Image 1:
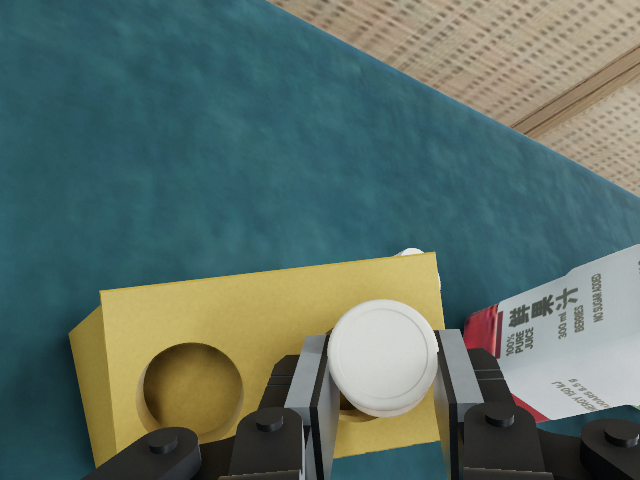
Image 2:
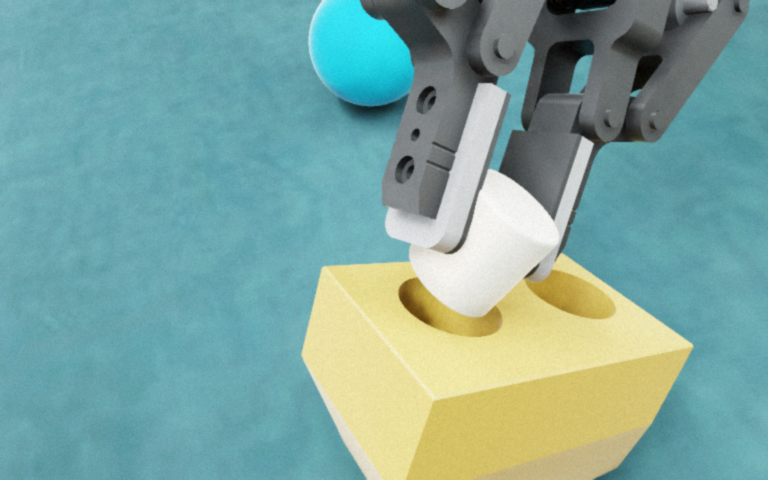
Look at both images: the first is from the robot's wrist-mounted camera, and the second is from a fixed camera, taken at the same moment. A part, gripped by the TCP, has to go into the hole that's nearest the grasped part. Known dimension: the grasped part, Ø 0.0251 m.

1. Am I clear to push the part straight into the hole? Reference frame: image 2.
Not yet. Tilt the part's tail end 22 degrees left and 3 degrees to the far side, pivoting on its leading end. Shift the part 2.4 mm right and 4.5 mm to the far side. Then guide it straight in.
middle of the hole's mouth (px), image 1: [358, 371]
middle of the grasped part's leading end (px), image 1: [383, 368]
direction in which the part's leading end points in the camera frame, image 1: [0.11, 0.33, 0.94]
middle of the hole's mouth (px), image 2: [450, 304]
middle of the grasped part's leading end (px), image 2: [449, 277]
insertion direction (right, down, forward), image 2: [-0.24, 0.88, 0.41]
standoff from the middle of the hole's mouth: 9.5 mm
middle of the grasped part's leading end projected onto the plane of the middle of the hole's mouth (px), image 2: [438, 309]
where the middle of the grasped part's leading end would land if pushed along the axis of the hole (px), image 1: [374, 363]

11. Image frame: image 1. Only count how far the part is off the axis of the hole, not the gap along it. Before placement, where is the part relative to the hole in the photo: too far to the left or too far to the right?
It's too far to the right.
